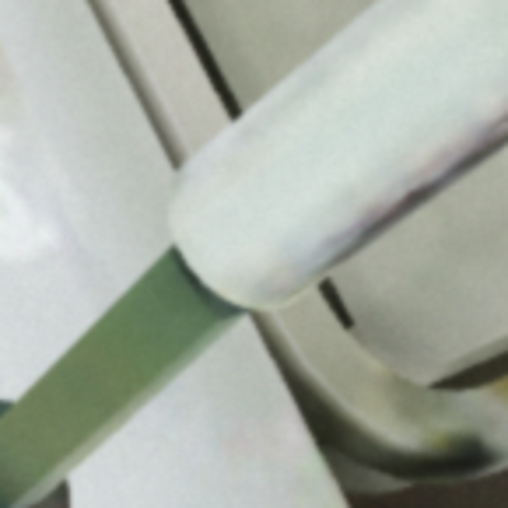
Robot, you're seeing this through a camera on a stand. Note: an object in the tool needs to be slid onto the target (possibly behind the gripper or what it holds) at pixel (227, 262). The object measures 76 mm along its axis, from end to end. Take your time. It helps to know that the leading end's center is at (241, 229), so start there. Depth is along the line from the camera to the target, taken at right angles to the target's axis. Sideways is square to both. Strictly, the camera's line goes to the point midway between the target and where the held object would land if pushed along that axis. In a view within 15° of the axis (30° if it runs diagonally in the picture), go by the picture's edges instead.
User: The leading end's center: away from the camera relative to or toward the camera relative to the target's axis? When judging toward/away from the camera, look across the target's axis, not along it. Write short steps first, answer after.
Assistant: Leading end at (241, 229), target at (227, 262)
Gap along the axis ≈ 6.2 mm
Pushed straight on, it lands at (197, 267)
Its miss has a component of 26.1 px toward the camera
Scale that way ≈ 10.46 px/mm
Offset = 26.1 / 10.46 = 2.5 mm
Answer: toward
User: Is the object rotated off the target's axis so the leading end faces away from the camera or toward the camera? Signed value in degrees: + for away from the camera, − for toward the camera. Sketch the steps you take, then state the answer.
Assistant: If it were straight, the object would be seen about 42° from end-on
It's seen about 46° from end-on
Its back end leans 46 - 42 = 4° away from the camera, so its leading end points toward the camera
Answer: -4
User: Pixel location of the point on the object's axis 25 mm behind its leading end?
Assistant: (468, 52)
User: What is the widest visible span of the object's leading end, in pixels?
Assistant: 175 px
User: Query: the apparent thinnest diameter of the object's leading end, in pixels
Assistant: 122 px
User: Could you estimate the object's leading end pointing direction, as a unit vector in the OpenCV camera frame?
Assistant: [-0.62, 0.51, 0.60]
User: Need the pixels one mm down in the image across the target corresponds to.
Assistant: 13.6
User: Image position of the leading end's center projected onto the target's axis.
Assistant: (271, 224)
